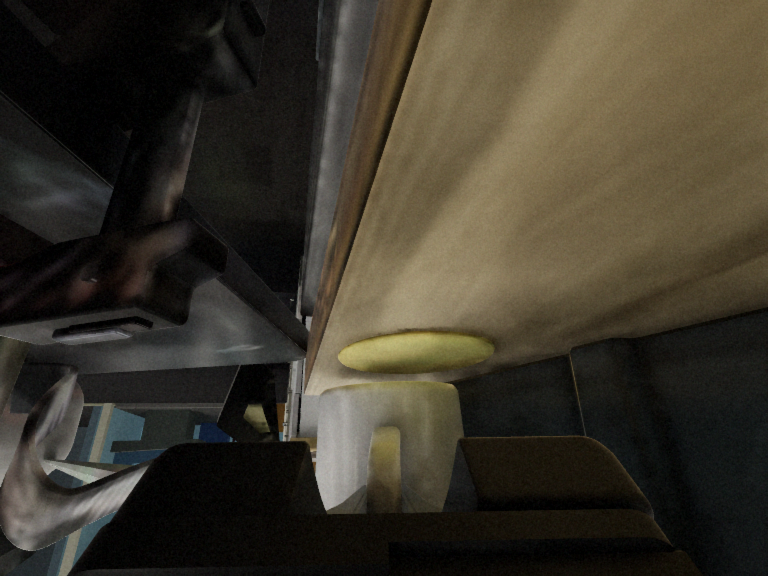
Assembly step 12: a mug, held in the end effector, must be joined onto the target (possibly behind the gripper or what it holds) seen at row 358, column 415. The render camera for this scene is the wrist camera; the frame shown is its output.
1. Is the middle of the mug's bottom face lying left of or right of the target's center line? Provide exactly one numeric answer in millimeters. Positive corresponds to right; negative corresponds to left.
-14.5
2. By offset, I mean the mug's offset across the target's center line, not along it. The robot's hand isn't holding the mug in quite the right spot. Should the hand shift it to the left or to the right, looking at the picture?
It should shift it to the right.
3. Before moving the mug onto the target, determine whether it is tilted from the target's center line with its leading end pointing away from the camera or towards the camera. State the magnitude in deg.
4° towards
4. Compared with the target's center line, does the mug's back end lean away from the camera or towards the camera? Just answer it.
away
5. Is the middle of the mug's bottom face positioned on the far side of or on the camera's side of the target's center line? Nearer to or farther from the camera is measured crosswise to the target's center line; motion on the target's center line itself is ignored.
far side
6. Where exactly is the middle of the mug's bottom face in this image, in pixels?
(388, 388)
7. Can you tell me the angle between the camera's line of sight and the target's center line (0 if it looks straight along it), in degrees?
76
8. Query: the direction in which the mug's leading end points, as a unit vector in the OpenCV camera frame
[-0.04, -0.93, 0.36]
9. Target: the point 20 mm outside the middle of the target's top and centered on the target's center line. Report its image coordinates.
(418, 401)
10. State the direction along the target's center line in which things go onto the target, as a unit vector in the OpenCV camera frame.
[-0.04, -0.91, 0.42]
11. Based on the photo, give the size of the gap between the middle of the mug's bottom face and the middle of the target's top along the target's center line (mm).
8.3
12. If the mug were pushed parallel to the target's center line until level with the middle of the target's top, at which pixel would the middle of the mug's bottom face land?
(387, 373)
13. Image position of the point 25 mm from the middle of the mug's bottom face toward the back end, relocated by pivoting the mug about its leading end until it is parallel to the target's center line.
(390, 438)
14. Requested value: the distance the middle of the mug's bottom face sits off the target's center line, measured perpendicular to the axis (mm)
34.1
